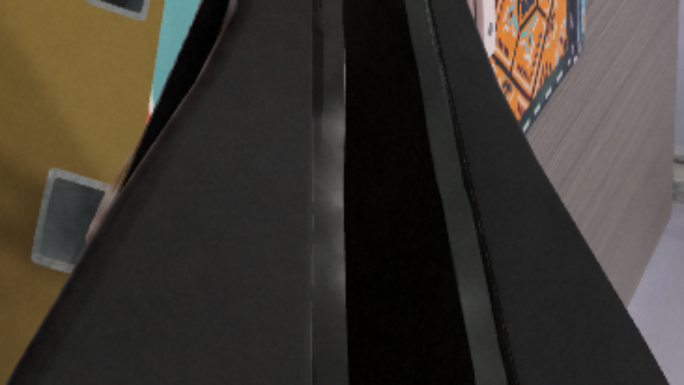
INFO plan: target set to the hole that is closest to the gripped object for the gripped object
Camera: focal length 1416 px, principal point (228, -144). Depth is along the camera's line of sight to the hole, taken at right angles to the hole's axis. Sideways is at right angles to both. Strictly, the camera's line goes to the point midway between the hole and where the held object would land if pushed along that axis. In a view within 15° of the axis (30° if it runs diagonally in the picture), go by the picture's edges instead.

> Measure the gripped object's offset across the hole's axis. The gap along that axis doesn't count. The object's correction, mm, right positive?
-5.5 mm

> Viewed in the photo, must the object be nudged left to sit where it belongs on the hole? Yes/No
Yes

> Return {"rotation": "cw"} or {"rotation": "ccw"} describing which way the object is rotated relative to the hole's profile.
{"rotation": "cw"}

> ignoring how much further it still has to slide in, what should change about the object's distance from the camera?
make it farther

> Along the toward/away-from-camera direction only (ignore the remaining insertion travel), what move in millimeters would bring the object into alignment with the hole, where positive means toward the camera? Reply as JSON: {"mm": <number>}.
{"mm": -2.4}
